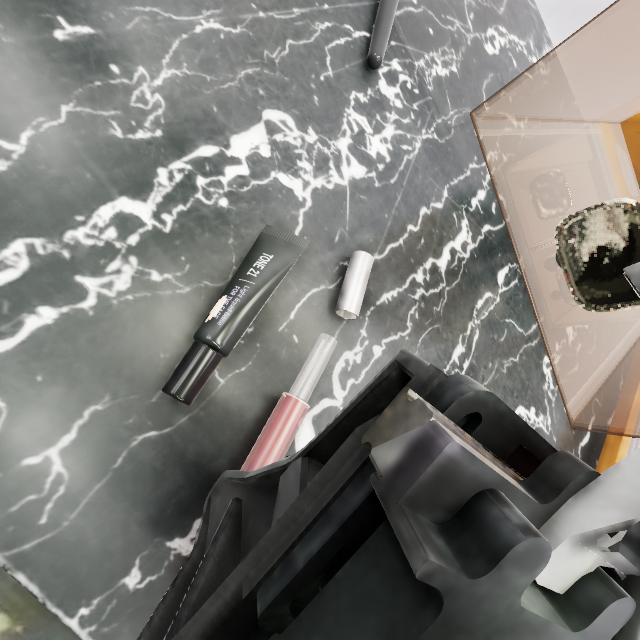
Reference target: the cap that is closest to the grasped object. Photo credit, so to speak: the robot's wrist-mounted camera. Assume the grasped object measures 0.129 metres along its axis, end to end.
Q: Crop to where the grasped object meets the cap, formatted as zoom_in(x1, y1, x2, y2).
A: zoom_in(270, 280, 420, 430)
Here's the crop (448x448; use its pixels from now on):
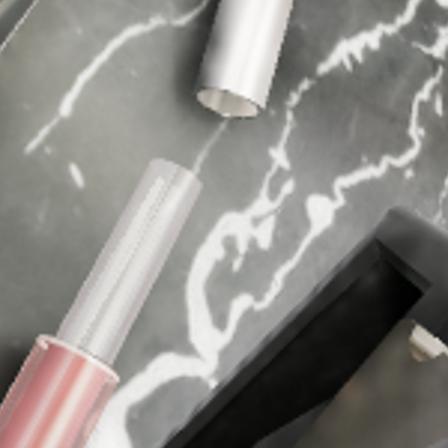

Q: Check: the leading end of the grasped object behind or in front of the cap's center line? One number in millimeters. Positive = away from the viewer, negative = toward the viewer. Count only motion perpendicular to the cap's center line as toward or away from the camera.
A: -6

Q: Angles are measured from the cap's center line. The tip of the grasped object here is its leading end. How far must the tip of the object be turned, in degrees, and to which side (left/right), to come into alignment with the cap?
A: 10.5 degrees, left

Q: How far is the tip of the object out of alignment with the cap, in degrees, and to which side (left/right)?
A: 10.5 degrees, right

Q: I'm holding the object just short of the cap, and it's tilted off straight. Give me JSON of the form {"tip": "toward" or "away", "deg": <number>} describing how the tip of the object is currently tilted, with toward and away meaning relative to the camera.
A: {"tip": "away", "deg": 6.3}

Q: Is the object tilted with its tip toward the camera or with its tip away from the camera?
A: It's tilted 6.3° with its tip away from the camera.

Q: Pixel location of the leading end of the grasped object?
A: [175, 175]

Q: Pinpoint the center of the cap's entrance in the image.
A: [227, 103]

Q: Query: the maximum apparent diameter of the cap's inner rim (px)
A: 61 px

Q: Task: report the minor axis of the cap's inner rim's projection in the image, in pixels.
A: 21 px

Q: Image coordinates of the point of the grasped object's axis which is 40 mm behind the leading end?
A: [69, 375]

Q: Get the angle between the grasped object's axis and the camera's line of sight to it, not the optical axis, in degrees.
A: 68.8°

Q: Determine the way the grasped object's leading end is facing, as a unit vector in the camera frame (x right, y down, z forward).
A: [0.45, -0.80, 0.40]

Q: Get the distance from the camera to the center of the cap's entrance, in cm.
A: 18.3 cm

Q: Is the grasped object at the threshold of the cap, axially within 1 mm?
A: No

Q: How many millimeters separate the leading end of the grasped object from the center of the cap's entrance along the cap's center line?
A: 18 mm

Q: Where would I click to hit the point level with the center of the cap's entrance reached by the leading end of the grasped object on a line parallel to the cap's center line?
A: [202, 85]
